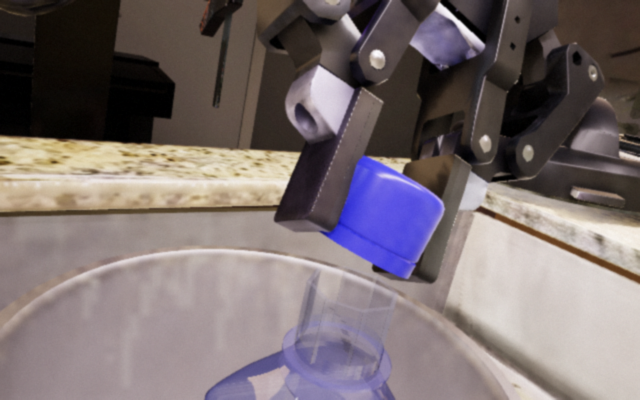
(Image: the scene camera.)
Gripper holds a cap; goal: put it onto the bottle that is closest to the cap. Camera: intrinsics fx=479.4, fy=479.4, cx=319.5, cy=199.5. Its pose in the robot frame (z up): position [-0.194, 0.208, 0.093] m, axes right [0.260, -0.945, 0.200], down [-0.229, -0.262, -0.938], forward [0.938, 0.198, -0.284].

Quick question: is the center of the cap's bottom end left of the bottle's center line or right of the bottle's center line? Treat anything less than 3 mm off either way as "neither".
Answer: neither
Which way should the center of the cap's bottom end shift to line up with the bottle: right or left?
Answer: right
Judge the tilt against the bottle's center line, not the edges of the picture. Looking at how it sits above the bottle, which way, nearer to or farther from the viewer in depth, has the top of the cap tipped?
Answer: Away from the viewer
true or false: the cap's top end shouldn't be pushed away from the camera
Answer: true
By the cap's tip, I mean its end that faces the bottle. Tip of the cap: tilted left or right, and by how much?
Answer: Left by 15°
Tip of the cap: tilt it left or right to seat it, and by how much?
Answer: Right by 15°
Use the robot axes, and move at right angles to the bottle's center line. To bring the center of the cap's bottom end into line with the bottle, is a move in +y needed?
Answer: no
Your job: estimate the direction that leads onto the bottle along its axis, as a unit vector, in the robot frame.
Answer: [0.00, 0.00, -1.00]
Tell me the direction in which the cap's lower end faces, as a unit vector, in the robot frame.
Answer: [-0.30, 0.24, -0.93]
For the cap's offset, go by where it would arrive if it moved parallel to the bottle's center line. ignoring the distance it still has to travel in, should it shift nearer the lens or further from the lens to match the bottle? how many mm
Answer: nearer the lens, 1.3 mm
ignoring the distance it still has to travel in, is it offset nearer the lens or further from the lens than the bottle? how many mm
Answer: further from the lens, 1.3 mm
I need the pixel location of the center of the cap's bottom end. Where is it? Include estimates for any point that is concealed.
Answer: (356, 248)
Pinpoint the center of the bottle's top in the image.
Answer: (353, 287)
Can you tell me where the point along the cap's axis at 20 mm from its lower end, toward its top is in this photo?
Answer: (392, 184)
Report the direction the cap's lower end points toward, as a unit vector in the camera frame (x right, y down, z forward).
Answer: [-0.49, 0.87, 0.03]
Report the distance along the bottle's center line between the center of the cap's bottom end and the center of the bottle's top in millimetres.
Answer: 10.8 mm
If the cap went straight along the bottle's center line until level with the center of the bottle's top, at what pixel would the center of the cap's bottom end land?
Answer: (348, 283)
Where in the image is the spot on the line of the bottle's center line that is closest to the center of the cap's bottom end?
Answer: (362, 251)
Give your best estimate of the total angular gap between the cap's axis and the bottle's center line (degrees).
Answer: 22°
